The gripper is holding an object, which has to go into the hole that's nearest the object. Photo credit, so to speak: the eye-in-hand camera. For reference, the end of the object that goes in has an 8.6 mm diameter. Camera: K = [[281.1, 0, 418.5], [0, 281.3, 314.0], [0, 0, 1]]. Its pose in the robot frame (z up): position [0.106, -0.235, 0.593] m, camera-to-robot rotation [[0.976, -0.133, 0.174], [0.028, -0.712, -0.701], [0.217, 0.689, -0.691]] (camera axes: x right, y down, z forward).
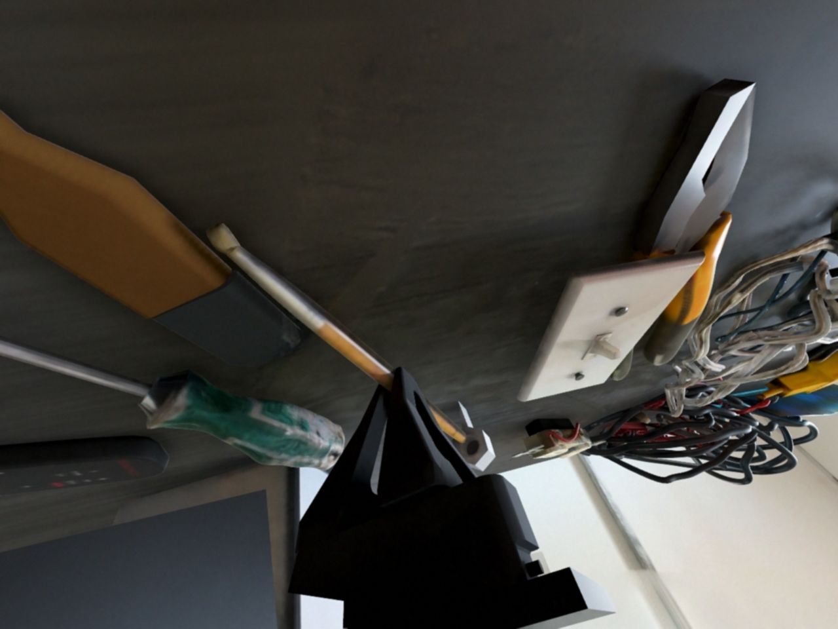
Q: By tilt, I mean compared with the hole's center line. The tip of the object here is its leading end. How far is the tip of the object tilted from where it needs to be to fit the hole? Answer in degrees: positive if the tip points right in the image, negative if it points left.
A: +5°

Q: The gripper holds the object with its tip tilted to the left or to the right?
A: The tip is tilted to the right.
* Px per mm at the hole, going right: 1.3

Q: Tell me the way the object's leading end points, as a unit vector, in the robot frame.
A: [0.51, -0.85, 0.09]
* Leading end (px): [463, 438]

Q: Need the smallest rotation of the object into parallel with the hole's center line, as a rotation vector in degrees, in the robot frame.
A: [5, 2, -4]
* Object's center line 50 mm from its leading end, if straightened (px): [439, 417]

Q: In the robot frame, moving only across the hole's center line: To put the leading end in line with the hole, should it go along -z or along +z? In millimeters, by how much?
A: +z, 5.2 mm

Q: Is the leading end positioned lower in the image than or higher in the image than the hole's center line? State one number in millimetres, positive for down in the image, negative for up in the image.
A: -4.3

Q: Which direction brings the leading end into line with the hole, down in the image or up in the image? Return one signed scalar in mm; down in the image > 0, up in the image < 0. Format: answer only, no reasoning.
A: +4.3
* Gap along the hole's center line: 1.9 mm
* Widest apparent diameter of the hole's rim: 21 px
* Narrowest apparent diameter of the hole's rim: 19 px

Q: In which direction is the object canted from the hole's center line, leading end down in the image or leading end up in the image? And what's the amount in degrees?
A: Down, 4°

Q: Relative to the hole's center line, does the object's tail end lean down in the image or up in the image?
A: Up
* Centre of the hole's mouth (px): [469, 444]
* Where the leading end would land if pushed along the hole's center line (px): [463, 439]

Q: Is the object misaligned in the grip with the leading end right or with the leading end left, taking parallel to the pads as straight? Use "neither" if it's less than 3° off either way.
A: neither
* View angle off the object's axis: 29°
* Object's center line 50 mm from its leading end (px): [432, 413]
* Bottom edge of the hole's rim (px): [470, 455]

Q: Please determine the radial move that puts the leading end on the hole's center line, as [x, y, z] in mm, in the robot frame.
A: [2.5, 1.3, 5.2]
